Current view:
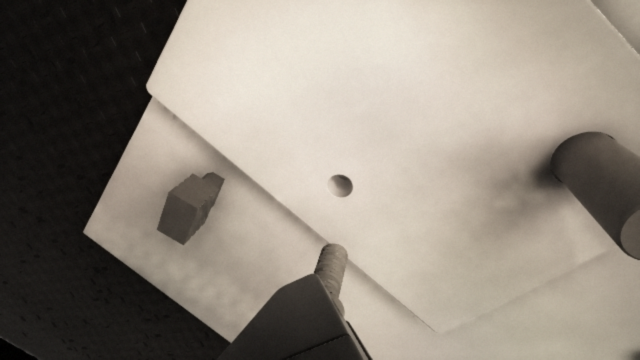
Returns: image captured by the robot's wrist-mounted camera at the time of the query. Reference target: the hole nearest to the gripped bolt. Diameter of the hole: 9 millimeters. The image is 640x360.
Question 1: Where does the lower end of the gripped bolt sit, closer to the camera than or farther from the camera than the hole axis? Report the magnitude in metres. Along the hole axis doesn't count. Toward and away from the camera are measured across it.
Farther, 0.0084 m
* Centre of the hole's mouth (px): (339, 186)
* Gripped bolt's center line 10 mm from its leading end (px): (327, 277)
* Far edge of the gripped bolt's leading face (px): (330, 264)
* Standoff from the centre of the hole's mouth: 0.0252 m
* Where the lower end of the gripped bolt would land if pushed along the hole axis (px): (347, 210)
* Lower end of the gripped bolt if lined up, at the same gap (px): (324, 226)
